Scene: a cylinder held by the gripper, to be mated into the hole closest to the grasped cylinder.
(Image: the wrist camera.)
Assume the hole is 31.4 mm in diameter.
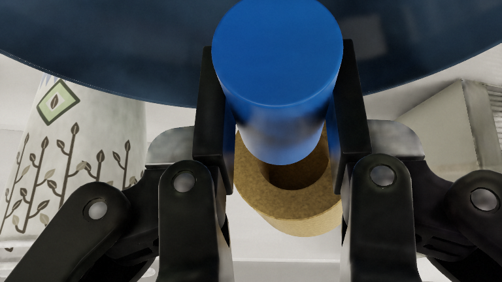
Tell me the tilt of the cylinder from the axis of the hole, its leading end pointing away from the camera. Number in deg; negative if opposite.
8

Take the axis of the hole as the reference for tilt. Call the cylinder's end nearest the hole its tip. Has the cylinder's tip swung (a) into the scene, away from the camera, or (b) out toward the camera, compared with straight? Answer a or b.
a

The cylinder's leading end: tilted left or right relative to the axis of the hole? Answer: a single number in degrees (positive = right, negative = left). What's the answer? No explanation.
-6

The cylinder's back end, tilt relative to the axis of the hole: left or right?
right
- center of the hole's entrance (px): [292, 154]
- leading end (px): [280, 125]
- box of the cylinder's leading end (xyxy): [240, 87, 321, 165]
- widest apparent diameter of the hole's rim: 73 px
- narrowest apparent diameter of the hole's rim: 68 px
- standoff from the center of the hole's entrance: 31.9 mm
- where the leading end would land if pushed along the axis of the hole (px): [292, 154]
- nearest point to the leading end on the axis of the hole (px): [281, 126]
